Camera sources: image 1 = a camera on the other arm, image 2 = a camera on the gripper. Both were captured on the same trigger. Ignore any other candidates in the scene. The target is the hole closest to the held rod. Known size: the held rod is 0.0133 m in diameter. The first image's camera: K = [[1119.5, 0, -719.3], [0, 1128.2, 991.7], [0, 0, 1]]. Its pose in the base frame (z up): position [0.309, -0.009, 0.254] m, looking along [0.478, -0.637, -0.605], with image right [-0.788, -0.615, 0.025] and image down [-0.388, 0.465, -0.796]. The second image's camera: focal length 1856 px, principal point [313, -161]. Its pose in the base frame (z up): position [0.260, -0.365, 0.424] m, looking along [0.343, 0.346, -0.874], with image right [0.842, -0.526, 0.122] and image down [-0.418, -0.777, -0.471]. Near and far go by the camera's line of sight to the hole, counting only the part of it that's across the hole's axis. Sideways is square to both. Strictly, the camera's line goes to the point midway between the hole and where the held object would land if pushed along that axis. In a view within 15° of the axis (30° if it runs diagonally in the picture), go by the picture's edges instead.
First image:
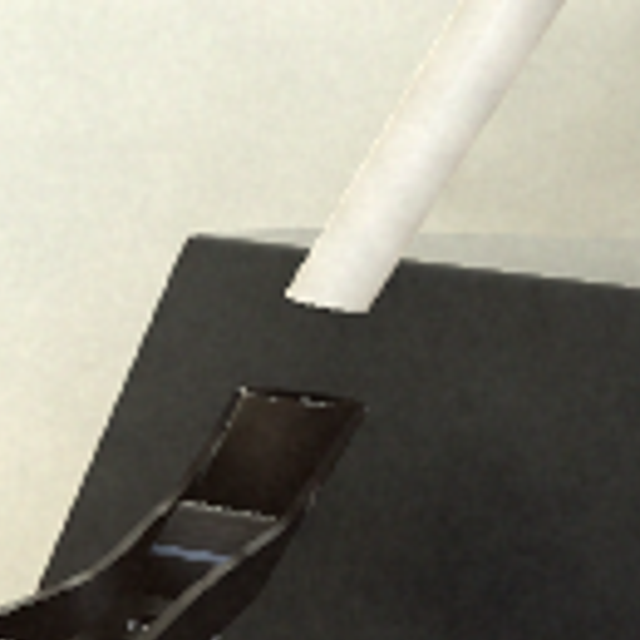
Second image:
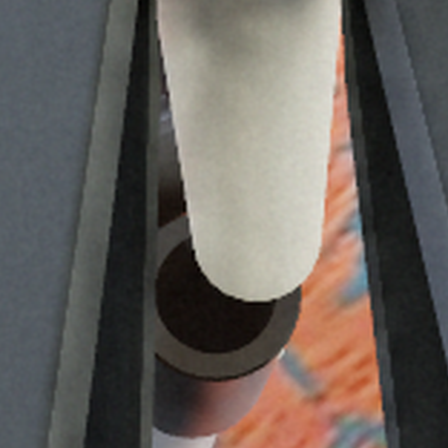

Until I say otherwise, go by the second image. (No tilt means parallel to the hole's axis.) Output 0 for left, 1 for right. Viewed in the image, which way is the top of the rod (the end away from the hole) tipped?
0

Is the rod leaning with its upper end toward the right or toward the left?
Its upper end is leaning toward the left.
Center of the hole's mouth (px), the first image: [301, 397]
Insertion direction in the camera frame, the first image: [-0.02, 0.80, 0.61]
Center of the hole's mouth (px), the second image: [215, 292]
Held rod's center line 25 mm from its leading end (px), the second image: [254, 168]
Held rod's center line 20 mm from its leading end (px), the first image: [405, 173]

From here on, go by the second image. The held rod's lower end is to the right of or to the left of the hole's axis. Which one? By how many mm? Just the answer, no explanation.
2.5 mm right

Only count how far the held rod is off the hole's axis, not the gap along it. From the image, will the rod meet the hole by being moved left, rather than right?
Yes
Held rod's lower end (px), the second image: [257, 237]
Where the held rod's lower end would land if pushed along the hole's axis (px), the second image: [244, 276]
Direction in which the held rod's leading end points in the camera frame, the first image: [-0.09, 0.74, 0.67]
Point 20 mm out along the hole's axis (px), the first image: [363, 276]

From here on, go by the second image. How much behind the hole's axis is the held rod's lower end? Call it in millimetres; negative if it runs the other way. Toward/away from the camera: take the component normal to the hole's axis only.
2.7

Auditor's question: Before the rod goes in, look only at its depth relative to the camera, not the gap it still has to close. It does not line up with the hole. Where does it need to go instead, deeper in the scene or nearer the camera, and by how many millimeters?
Nearer the camera, 2.7 mm
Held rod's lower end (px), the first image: [325, 302]
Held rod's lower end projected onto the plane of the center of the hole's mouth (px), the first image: [279, 394]
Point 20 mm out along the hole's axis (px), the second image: [230, 241]

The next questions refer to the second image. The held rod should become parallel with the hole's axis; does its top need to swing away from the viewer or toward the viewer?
Away
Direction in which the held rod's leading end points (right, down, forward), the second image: [-0.02, 0.45, 0.89]
